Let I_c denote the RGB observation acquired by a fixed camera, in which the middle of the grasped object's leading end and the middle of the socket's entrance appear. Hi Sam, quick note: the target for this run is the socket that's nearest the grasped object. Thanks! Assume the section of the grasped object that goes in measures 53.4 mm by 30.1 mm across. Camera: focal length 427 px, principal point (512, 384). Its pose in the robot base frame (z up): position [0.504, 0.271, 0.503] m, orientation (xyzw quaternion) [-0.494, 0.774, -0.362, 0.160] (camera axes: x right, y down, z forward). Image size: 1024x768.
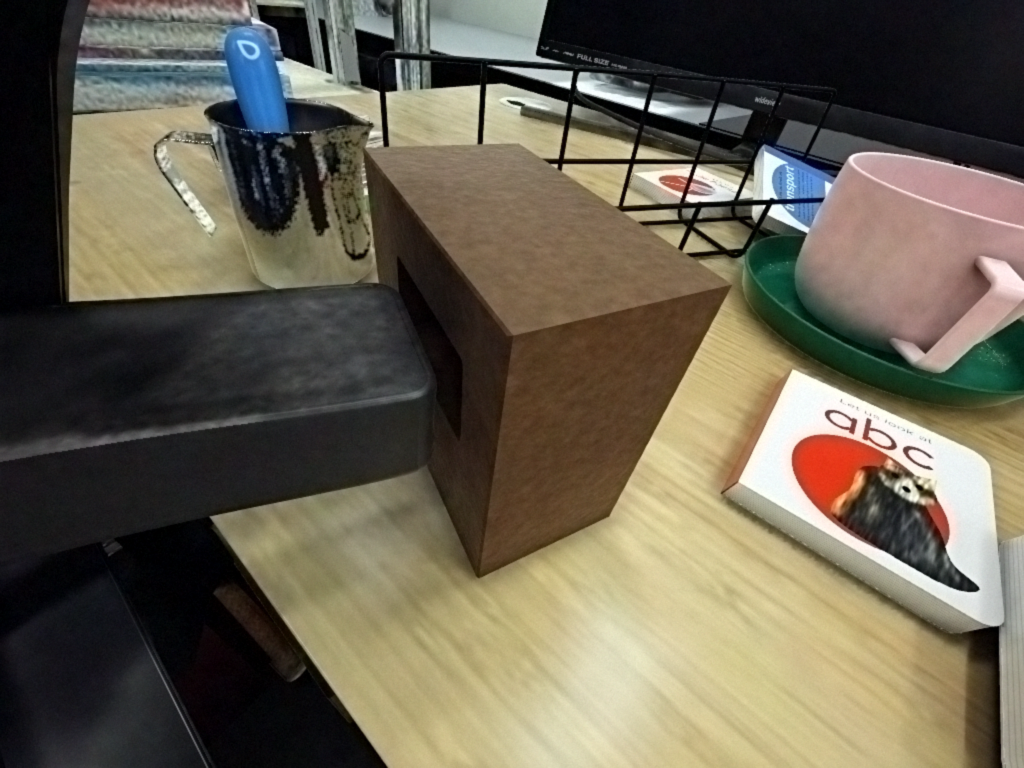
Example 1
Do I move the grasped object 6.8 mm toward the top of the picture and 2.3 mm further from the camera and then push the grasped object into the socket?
Not yet. Swing the grasped object's tail end 6.0° toward the bottom of the picture, pivoting on its leading end. Then make that move, and push it straight in.

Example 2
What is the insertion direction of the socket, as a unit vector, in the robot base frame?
[0.00, -1.00, 0.00]

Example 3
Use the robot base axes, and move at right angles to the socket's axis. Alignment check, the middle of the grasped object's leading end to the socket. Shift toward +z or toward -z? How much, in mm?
3.5 mm +z

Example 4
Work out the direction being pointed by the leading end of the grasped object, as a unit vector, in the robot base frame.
[-0.07, -0.99, -0.07]
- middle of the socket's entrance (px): (425, 342)
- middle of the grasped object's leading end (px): (418, 368)
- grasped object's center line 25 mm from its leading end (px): (325, 380)
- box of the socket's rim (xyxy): [397, 260, 462, 440]
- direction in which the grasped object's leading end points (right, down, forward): [0.90, -0.15, 0.41]
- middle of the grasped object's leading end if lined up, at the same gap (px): (410, 346)
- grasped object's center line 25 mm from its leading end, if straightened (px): (327, 390)
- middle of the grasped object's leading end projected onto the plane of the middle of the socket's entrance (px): (433, 364)
